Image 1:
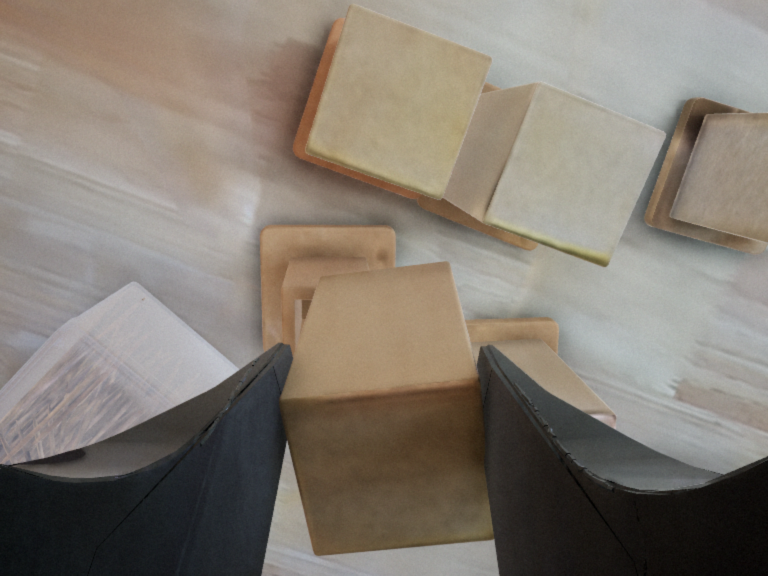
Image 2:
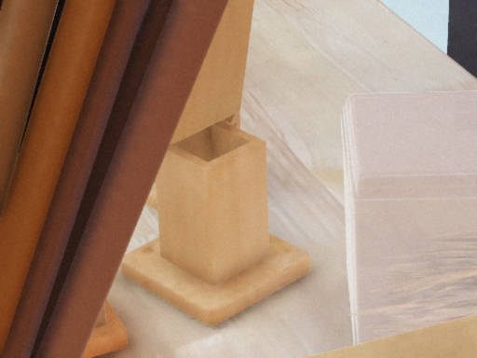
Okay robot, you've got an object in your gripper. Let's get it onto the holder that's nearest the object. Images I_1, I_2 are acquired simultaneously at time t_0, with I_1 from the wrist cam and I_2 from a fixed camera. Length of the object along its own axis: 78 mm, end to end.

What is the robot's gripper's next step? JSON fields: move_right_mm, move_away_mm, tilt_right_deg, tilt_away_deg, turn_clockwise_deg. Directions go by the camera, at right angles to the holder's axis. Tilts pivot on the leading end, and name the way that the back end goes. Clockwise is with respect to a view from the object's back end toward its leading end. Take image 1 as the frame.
{"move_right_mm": -21.4, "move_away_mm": -0.1, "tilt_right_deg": 6, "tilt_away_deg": -5, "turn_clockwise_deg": 9}
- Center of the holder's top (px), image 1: [328, 330]
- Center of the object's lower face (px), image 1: [392, 328]
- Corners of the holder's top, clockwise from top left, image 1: [280, 286], [375, 285], [374, 372], [282, 374]
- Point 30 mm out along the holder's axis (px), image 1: [328, 361]
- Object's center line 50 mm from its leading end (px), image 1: [392, 407]
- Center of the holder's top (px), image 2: [209, 141]
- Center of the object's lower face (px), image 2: [165, 107]
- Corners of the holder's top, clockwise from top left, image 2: [150, 142], [211, 114], [268, 140], [207, 170]
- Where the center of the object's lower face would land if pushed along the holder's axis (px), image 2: [166, 126]
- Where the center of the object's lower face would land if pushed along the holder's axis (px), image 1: [390, 321]
